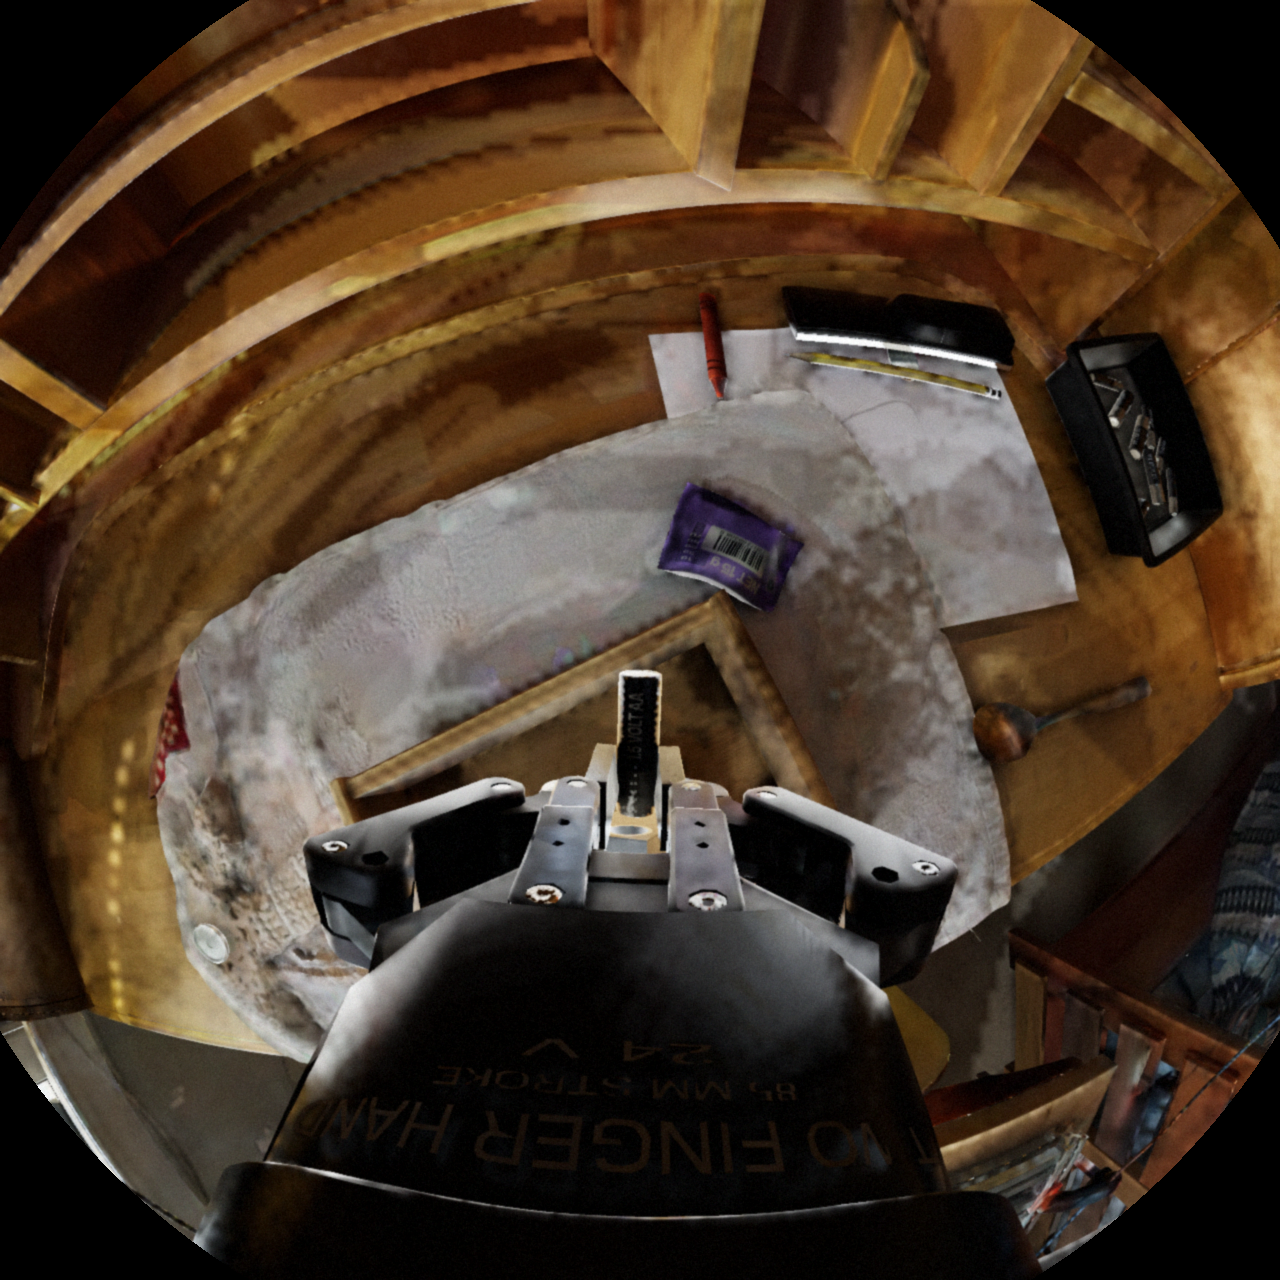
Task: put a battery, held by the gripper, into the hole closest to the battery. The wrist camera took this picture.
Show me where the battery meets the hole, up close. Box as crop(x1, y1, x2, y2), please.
crop(520, 640, 760, 880)
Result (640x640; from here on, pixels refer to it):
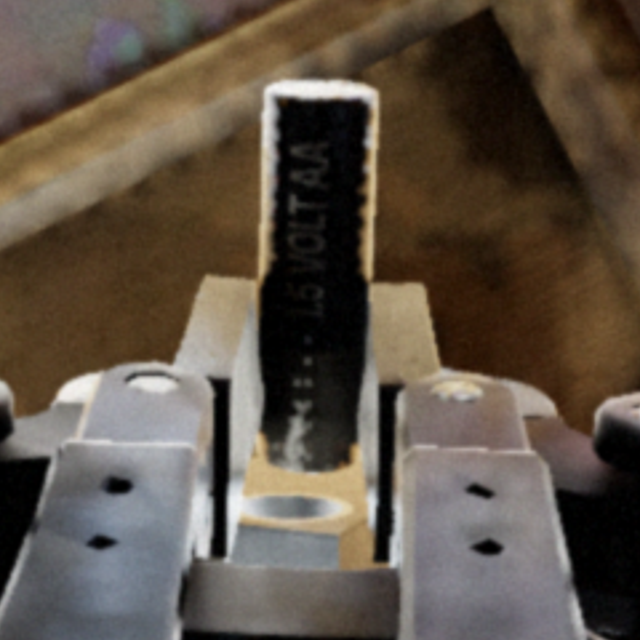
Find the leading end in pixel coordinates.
(309, 460)
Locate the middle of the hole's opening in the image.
(288, 507)
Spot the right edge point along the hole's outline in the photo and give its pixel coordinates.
(342, 507)
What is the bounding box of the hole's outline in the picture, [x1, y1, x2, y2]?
[235, 495, 342, 519]
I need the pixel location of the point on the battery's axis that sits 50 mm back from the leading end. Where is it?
(321, 91)
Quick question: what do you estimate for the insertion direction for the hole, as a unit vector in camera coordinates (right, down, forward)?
[-0.02, 0.99, -0.14]
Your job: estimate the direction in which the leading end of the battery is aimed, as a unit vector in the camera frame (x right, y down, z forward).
[-0.03, 0.99, 0.12]
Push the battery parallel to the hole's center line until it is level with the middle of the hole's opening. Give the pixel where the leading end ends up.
(308, 517)
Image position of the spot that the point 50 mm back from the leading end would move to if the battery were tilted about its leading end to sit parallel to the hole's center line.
(315, 86)
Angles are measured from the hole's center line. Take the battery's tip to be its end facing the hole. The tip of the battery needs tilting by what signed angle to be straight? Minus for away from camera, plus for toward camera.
+15°
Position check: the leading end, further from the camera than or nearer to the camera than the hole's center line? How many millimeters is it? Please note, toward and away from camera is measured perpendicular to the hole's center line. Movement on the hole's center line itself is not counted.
nearer, 6.0 mm
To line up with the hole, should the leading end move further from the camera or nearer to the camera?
further
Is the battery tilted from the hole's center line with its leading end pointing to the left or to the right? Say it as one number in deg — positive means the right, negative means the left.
-1
